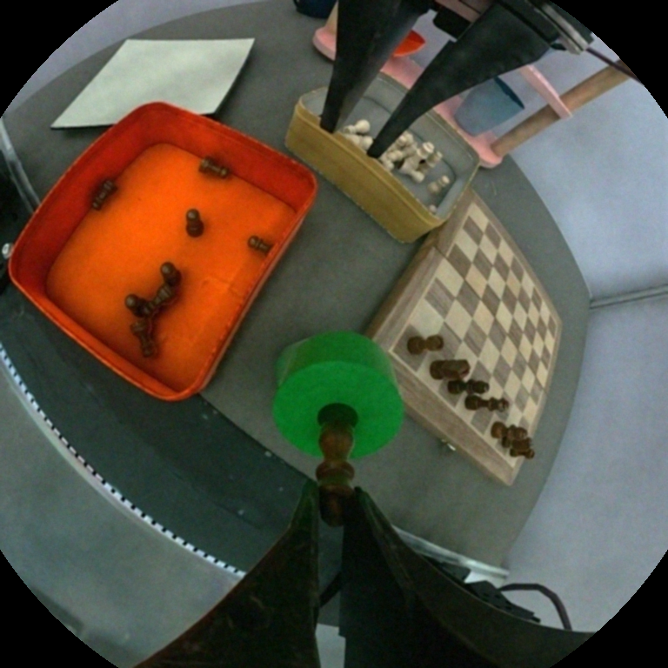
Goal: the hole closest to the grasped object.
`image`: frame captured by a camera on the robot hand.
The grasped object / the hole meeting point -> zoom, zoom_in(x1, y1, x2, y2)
zoom_in(260, 370, 470, 580)
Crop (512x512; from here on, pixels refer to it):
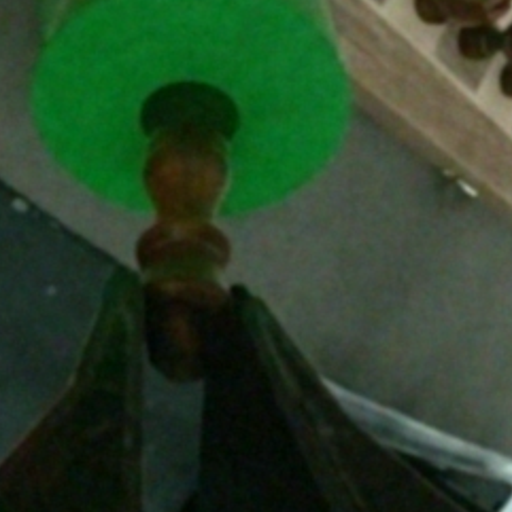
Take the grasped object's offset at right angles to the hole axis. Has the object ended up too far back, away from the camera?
Yes
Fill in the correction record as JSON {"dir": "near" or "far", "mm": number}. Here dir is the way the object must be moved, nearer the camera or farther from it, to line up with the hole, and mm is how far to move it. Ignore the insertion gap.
{"dir": "near", "mm": 5}
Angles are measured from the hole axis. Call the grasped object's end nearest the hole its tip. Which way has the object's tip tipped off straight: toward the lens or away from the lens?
Away from the lens, by 6.3°.
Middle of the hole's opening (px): (189, 119)
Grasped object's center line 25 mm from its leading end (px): (184, 235)
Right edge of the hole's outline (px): (239, 121)
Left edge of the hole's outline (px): (139, 116)
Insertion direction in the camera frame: [0.05, -0.40, 0.91]
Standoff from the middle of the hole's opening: 5 mm
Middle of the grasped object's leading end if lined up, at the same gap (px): (188, 135)
